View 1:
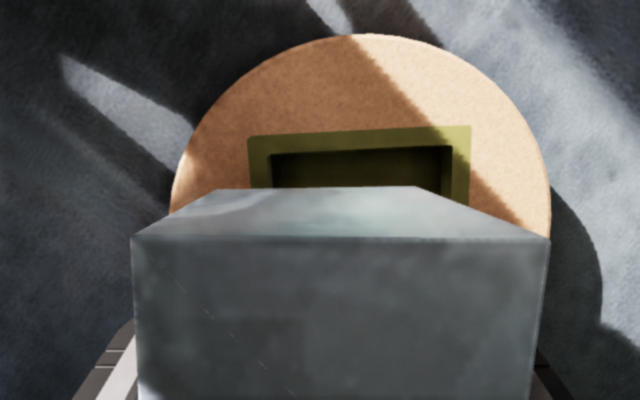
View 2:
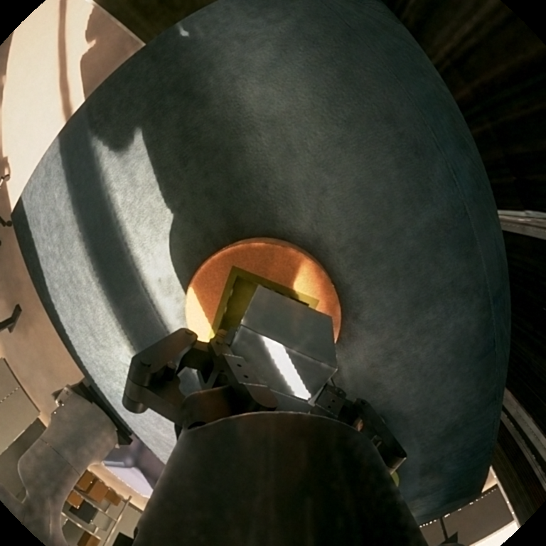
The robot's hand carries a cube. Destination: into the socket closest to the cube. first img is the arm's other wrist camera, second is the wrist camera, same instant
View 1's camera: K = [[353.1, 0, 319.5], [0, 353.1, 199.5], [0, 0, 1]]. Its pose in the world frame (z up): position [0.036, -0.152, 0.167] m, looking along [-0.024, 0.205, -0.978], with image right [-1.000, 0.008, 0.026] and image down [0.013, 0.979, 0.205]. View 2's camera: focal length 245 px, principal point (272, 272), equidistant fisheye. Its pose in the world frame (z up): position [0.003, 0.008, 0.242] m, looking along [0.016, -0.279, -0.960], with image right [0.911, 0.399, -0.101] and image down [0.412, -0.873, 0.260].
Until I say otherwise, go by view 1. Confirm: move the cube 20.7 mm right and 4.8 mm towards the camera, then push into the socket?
Not yet. Turn the cube 2° counterclockwise, as seen from its back end. Then make that move, and slide it straight in.
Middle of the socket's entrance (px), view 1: (362, 239)
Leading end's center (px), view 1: (317, 282)
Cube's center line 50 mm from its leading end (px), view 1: (319, 375)
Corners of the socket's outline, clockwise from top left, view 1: (266, 153), (452, 144), (447, 315), (280, 325)
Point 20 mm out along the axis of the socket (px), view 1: (370, 256)
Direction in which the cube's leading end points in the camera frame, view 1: [-0.02, -0.18, 0.98]
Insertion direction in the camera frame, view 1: [-0.03, -0.20, 0.98]
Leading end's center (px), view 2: (279, 333)
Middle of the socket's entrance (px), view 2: (259, 322)
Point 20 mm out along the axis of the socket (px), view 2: (256, 332)
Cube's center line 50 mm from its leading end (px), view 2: (274, 367)
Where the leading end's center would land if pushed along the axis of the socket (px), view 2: (281, 322)
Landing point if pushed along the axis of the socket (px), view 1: (316, 260)
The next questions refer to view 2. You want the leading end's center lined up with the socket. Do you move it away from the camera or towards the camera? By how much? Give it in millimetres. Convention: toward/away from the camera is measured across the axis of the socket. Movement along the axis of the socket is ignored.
Away, 5.3 mm
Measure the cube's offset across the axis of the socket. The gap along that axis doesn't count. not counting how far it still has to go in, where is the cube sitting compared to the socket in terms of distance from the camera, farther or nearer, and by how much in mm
nearer, 5.3 mm
